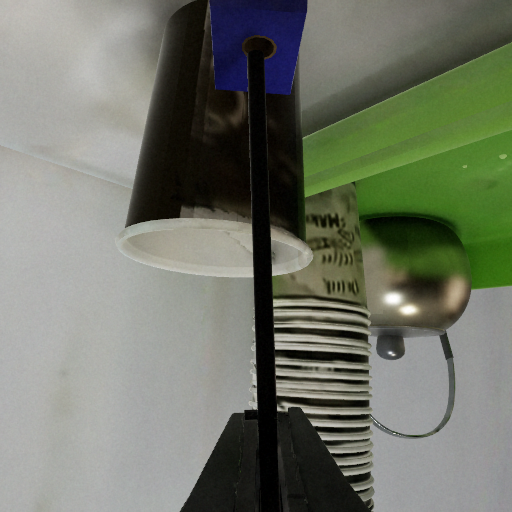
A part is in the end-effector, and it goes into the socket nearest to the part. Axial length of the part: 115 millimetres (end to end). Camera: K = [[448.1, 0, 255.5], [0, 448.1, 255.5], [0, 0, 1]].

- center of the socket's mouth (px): (259, 48)
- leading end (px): (255, 55)
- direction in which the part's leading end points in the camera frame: [-0.03, -0.99, 0.15]
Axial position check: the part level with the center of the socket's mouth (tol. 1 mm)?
no
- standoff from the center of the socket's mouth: 6.9 mm
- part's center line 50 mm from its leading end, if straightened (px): (243, 255)
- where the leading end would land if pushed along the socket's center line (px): (256, 31)
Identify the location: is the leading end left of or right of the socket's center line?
left
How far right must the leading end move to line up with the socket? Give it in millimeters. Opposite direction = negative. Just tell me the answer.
0.8
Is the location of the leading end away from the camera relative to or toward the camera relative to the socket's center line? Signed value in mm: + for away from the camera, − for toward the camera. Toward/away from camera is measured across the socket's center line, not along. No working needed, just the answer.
-5.9
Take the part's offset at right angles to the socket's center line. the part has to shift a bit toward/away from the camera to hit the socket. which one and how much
away, 5.9 mm
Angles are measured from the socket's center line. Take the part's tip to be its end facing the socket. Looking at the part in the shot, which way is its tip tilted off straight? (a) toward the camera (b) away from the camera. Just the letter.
a
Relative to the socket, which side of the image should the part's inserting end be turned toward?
Right
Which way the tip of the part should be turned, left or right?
It should be turned to the right.
